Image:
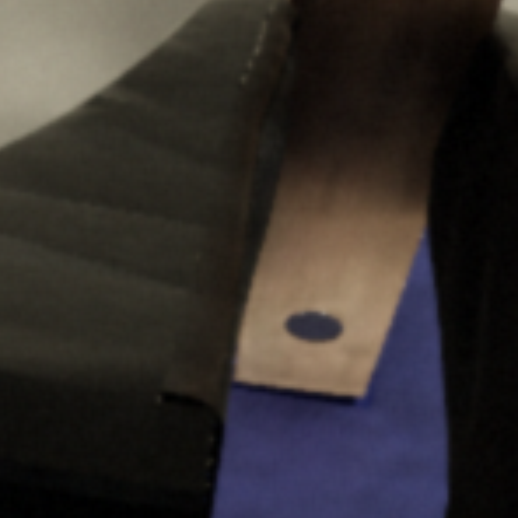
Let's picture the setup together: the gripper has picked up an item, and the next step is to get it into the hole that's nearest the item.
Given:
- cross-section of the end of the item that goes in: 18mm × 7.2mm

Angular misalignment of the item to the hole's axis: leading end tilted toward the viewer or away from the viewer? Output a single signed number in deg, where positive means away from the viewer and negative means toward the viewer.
0

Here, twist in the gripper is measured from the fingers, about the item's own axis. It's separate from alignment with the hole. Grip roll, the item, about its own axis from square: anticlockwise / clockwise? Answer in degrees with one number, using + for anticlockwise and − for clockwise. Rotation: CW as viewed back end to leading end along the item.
0

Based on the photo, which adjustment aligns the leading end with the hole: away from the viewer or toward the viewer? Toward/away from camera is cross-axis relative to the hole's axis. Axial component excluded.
Away

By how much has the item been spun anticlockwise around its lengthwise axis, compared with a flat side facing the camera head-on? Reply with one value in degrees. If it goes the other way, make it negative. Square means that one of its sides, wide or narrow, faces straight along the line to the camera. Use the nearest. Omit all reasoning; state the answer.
7
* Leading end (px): (300, 367)
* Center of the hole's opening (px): (291, 356)
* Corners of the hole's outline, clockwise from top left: (215, 304), (379, 330), (371, 408), (200, 381)
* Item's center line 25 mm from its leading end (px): (324, 266)
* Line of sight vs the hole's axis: 30°
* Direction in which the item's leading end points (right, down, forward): [-0.12, 0.71, 0.69]
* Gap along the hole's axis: 1.0 mm
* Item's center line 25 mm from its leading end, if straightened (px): (323, 265)
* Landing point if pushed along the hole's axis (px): (299, 371)
